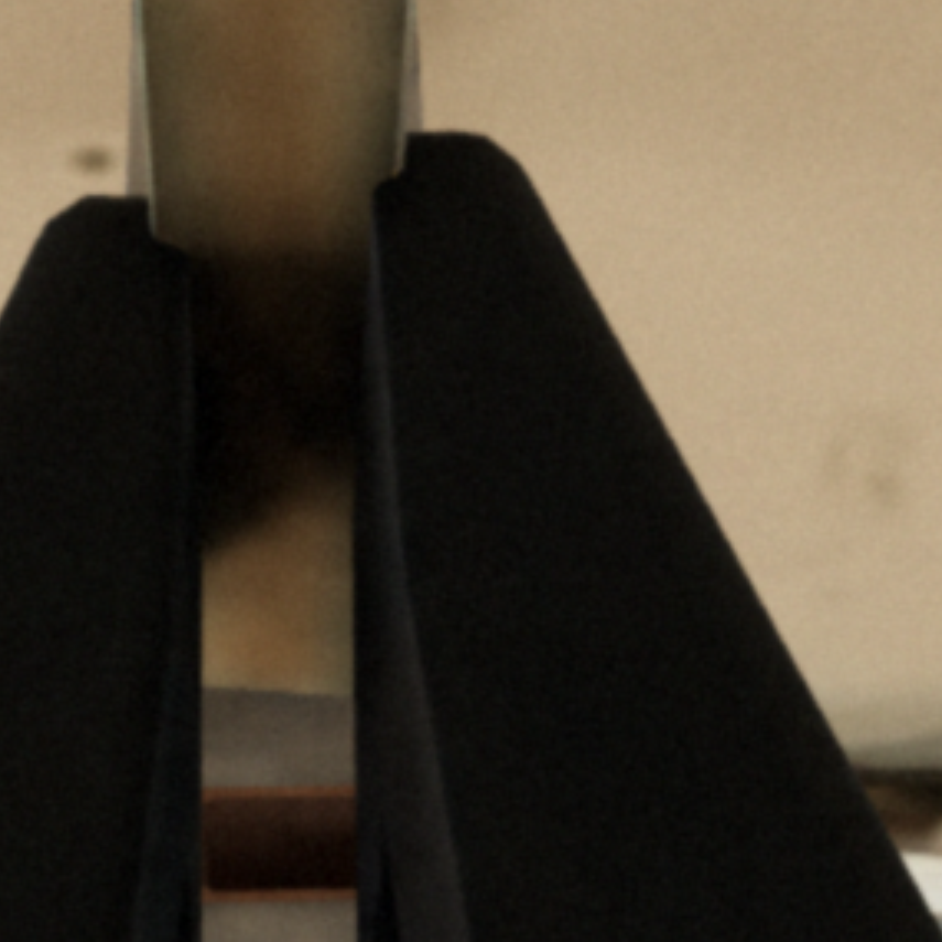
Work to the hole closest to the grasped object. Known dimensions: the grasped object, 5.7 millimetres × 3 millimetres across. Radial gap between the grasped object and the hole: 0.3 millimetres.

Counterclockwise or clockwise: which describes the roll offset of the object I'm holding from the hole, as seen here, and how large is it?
Clockwise, 5°.

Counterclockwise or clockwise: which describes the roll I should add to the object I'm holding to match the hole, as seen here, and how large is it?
Counterclockwise, 5°.

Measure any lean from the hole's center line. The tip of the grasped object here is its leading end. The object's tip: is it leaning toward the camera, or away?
away

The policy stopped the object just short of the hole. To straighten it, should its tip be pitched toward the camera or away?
Its tip should be pitched toward the camera.

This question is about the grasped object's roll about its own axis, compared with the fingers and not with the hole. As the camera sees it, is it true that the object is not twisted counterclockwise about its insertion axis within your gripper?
Yes

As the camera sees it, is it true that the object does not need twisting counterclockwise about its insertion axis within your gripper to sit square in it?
No
